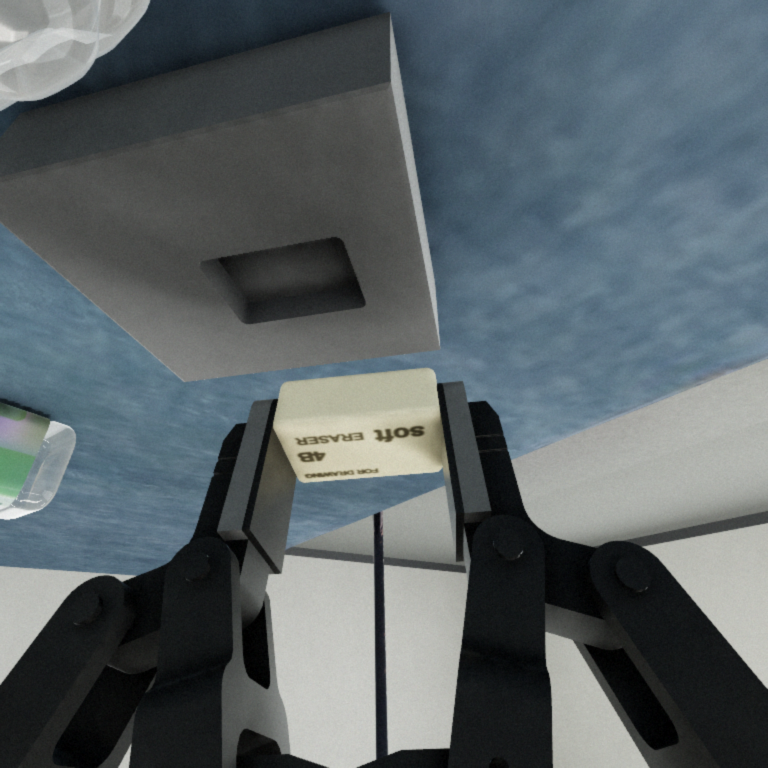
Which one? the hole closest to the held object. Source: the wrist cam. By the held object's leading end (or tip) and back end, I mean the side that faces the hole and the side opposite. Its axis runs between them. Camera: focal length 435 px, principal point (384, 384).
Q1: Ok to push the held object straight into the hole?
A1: No. Tilt the held object's back end 13° away from the camera, pivoting on its leading end. Twist it 5° counterclockwise, as seen from its back end. Move the held object 24.6 mm left and 8.7 mm towards the camera. Then push it straight in.

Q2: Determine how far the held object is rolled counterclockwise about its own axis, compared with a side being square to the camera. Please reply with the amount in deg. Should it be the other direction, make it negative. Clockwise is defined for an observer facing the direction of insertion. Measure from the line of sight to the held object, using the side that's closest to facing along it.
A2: 10

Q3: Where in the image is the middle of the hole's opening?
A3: (286, 285)

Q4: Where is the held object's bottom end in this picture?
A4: (363, 404)

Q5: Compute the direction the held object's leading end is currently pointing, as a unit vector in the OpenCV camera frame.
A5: [-0.01, -0.71, 0.70]

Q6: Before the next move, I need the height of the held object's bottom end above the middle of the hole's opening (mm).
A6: 32.4 mm

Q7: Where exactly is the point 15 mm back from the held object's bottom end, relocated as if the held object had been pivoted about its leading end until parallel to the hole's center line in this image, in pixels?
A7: (362, 455)

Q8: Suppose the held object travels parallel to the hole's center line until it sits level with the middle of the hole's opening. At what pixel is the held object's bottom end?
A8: (366, 314)
